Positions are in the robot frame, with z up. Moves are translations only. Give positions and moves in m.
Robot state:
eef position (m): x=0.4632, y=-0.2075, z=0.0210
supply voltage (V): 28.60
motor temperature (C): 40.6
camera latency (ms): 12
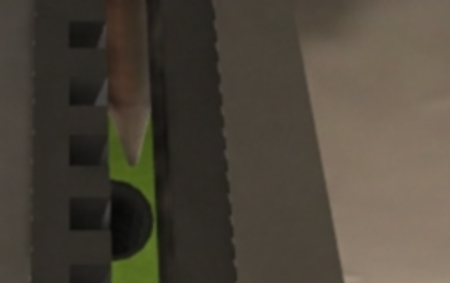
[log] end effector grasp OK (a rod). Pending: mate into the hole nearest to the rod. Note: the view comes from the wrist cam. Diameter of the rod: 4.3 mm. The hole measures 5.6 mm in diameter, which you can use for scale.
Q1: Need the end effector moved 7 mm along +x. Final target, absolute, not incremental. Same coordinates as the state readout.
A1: x=0.4702, y=-0.2075, z=0.0210
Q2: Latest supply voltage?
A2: 28.60 V
